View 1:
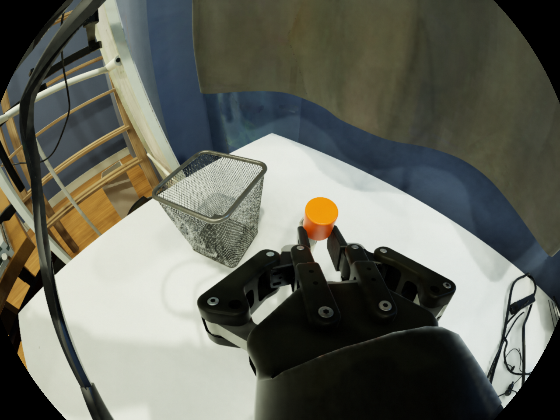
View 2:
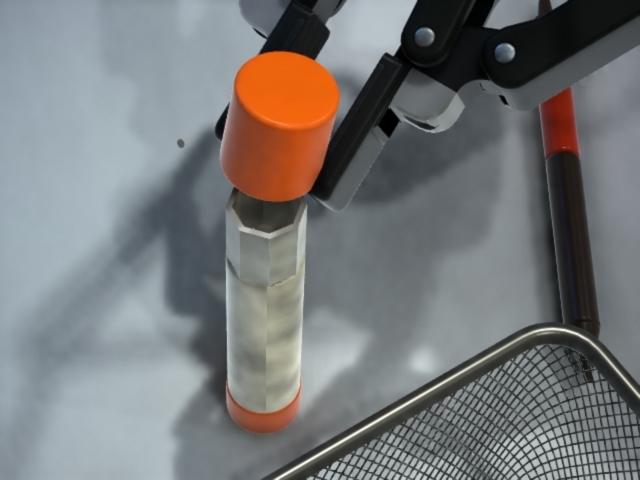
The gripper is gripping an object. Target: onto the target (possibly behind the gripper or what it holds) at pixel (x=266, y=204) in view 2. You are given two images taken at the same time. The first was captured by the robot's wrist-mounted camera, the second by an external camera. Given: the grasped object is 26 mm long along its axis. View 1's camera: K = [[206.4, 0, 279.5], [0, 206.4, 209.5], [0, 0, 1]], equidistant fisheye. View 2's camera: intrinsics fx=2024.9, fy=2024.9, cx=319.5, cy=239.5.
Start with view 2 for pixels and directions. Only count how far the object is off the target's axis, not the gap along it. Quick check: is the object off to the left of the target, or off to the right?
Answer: It's off to the right.
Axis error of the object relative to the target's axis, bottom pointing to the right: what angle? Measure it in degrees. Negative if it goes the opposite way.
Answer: -8
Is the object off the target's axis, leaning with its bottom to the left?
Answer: yes
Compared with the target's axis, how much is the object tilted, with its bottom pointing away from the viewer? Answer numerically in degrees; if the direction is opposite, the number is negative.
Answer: -7
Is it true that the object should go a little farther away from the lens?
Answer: No
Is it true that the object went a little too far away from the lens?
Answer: Yes
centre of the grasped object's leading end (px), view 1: (317, 227)
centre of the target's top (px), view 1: (310, 223)
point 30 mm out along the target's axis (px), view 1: (315, 197)
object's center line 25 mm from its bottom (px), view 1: (321, 211)
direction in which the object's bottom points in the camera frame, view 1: [0.02, 0.55, 0.83]
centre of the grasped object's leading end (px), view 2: (269, 164)
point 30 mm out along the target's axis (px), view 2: (267, 130)
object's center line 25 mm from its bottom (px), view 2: (286, 92)
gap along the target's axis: 4 mm
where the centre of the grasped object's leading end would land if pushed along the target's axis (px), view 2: (269, 173)
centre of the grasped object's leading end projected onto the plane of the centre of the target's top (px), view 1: (316, 230)
